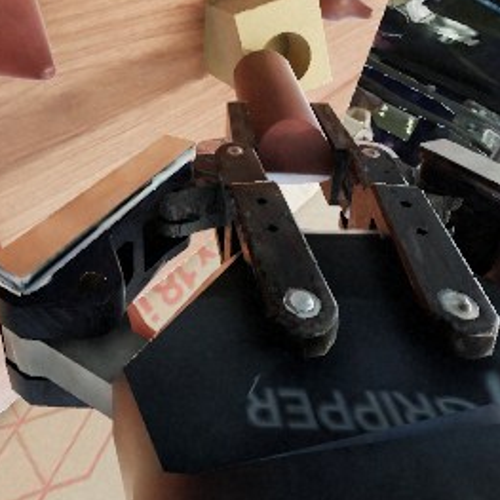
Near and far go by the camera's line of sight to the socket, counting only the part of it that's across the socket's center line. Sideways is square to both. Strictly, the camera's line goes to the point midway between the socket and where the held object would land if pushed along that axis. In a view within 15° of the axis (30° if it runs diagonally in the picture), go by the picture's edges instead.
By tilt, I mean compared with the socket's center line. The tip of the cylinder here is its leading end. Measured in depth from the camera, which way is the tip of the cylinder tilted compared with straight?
Away from the camera

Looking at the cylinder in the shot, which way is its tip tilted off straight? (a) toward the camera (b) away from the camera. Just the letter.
b

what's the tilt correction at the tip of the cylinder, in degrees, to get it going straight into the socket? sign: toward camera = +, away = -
+9°

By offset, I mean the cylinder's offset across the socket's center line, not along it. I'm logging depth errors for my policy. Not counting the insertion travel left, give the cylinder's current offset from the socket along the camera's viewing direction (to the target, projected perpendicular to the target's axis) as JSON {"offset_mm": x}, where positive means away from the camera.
{"offset_mm": -10.0}

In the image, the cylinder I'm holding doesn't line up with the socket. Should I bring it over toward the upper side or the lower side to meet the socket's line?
upper

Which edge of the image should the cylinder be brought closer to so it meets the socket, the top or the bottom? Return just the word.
top

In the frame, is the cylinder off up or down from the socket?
down

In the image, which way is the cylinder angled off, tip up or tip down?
Tip up
